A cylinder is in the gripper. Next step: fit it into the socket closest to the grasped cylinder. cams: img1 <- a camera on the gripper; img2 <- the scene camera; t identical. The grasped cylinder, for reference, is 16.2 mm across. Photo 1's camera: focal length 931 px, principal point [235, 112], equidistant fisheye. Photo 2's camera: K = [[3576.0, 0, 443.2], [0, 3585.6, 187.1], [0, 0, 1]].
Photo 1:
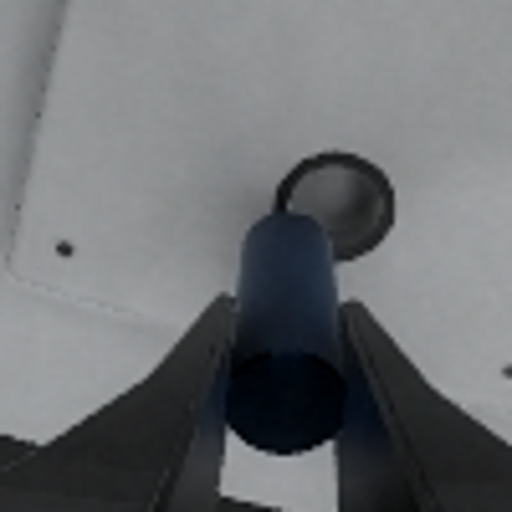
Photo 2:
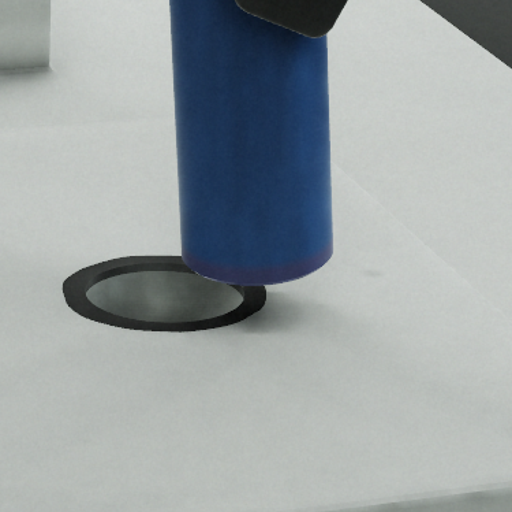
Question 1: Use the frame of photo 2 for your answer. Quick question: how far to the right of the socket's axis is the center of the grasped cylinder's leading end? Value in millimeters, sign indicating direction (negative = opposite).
9.7
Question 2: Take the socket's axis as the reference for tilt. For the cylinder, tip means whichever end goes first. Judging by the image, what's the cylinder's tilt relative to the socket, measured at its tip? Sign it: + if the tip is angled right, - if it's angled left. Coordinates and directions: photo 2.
4°
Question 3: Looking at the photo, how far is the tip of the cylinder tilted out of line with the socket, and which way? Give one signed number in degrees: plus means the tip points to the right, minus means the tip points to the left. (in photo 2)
4°
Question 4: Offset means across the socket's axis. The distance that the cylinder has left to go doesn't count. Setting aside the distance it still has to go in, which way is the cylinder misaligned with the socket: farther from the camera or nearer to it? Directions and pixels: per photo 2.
Nearer
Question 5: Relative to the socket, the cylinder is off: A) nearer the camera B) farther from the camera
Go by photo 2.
A
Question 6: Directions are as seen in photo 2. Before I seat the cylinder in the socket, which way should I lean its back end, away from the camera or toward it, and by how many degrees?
Away from the camera, by 3 degrees.
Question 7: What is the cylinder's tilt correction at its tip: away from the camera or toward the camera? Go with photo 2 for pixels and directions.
The tip needs 3° toward the camera.
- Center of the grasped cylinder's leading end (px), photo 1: [287, 253]
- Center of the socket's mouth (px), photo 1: [335, 209]
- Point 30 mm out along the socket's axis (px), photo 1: [343, 296]
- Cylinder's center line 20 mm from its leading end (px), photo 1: [286, 303]
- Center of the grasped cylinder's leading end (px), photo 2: [257, 255]
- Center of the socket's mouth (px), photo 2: [164, 292]
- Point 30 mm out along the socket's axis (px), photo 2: [173, 25]
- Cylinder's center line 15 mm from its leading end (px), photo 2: [252, 124]
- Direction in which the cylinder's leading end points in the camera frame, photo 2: [0.02, 0.92, 0.40]
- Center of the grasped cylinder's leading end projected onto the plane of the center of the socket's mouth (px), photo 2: [255, 306]
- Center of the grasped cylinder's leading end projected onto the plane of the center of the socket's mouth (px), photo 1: [287, 238]
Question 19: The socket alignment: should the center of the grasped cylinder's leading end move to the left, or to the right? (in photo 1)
Right
